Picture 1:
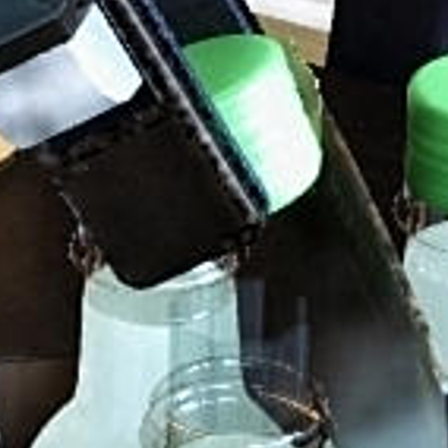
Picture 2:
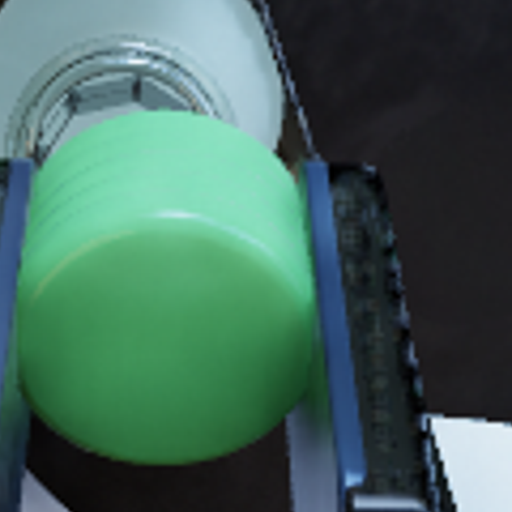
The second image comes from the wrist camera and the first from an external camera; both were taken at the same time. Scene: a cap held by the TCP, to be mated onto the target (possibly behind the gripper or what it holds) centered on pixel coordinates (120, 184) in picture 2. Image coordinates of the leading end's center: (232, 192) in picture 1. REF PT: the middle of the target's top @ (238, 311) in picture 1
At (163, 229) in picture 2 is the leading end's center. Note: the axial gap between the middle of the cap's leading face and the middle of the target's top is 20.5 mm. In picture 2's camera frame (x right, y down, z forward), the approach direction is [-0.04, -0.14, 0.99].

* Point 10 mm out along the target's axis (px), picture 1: (239, 247)
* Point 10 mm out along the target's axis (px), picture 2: (118, 203)
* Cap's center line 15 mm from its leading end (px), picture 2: (162, 331)
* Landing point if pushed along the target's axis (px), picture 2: (161, 186)
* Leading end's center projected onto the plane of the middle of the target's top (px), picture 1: (232, 326)

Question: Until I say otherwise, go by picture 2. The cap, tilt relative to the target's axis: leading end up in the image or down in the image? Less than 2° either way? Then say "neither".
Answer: Up

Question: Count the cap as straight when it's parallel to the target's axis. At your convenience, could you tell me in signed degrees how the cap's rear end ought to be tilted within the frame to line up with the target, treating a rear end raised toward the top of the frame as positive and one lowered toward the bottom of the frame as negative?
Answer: +20°

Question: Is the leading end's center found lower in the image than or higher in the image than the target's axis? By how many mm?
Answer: Lower, 0.2 mm
